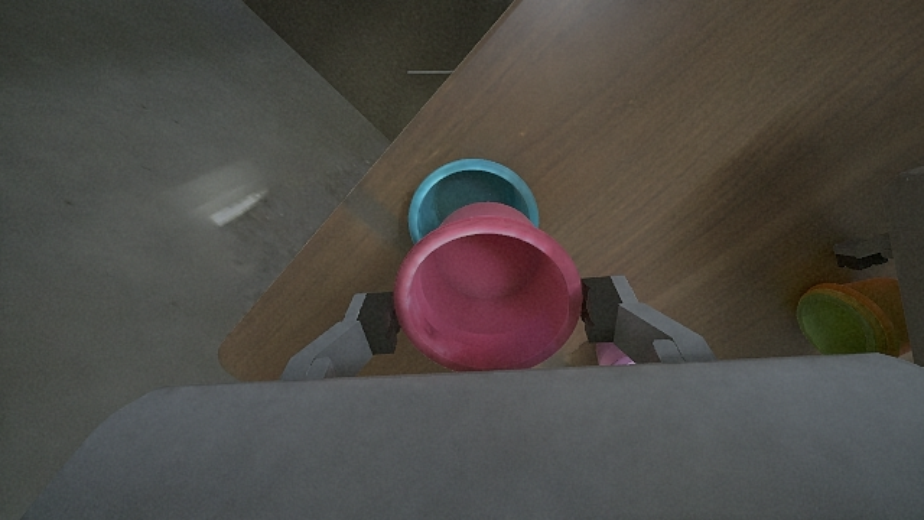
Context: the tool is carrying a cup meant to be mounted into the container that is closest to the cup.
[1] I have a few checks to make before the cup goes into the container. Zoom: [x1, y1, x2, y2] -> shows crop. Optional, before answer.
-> [360, 110, 610, 360]
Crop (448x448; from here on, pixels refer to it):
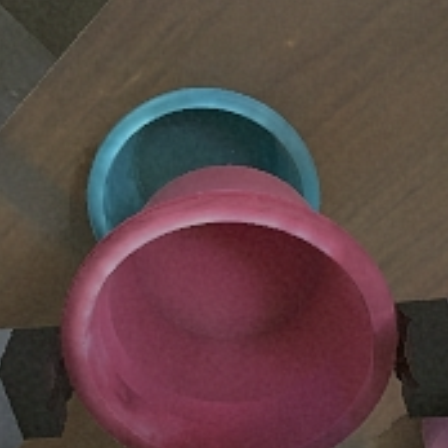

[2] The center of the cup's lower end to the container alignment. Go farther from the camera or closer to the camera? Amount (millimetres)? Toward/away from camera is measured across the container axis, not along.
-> Farther, 1.2 mm

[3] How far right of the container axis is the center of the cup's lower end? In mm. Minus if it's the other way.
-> 7.5

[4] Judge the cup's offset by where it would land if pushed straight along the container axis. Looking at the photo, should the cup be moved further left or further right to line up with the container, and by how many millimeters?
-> Further left, 7.5 mm

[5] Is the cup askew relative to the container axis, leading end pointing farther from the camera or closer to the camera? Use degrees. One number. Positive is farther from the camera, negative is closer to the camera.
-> 0
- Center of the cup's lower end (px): x=226, y=256
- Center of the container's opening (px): x=202, y=208
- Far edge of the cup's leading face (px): x=222, y=338
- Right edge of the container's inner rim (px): x=303, y=211
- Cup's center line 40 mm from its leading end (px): x=226, y=338
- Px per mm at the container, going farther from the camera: 2.9
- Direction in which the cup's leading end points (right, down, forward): [0.06, -0.46, 0.89]
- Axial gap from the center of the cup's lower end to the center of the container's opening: 37.1 mm
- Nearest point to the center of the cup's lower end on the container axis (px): x=198, y=260
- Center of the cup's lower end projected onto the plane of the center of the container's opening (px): x=225, y=205
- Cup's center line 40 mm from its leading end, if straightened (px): x=227, y=338
